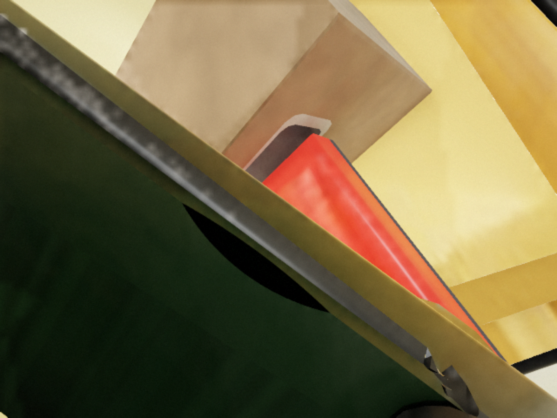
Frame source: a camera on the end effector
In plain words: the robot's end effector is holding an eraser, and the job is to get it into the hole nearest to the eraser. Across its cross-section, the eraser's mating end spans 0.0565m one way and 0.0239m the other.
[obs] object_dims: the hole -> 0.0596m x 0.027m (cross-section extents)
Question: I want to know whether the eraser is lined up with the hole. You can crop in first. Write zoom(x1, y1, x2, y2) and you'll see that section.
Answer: zoom(110, 40, 370, 300)
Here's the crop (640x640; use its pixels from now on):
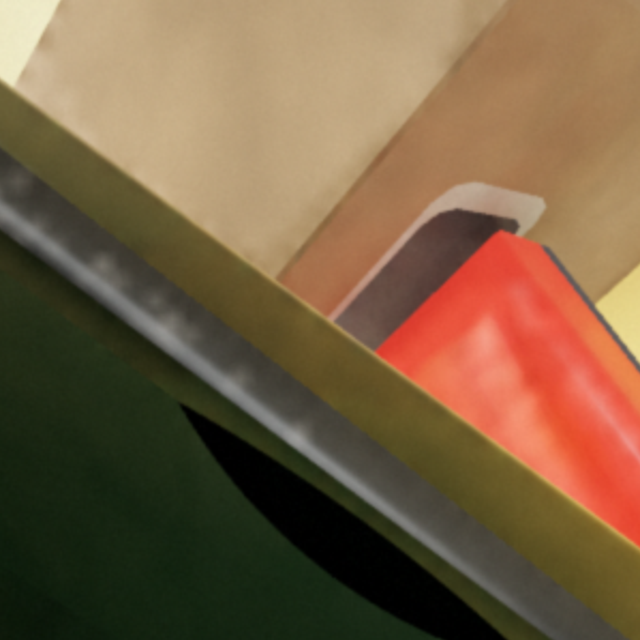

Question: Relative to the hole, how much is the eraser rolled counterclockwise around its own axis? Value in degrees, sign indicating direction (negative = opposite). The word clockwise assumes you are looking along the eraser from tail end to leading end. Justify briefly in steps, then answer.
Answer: Across its leading end, its midline runs from (294, 463) to (522, 234)
Matched to the hole, that would run from (300, 462) to (517, 232)
So it's rolled about 3° clockwise
=> -3

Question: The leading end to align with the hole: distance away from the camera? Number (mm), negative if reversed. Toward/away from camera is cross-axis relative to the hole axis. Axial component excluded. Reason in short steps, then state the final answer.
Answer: Leading end at (398, 358), hole at (364, 343)
Gap along the axis ≈ 5.7 mm
Pushed straight in, it lands at (380, 330)
Its miss has a component of 1.4 px toward the camera
Scale that way ≈ 2.23 px/mm
Offset = 1.4 / 2.23 = 0.6 mm
=> 0.6

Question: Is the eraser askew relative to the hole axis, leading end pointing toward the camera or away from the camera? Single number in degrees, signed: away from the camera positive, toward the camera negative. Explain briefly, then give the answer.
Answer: Leading end at (398, 358)
10 mm back along its center line: (431, 407)
If it were straight, that would be at (432, 407)
The difference has a component of 1.3 px toward the camera
At about 1.7 px/mm, that's 1.3 / 1.7 = 0.8 mm
Its tail end leans asin(0.8 / 10) = 5° that way, so its leading end points away from the camera
=> 5

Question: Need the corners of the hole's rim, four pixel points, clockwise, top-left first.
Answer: (439, 205), (529, 221), (312, 440), (207, 458)

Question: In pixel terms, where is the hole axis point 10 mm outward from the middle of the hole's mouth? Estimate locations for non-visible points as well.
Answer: (397, 391)

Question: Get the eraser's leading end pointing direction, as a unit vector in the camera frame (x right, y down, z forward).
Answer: [-0.52, -0.79, 0.34]

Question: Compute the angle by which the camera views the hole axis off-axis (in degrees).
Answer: 69 deg

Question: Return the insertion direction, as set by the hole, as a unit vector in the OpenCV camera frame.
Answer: [-0.54, -0.80, 0.27]
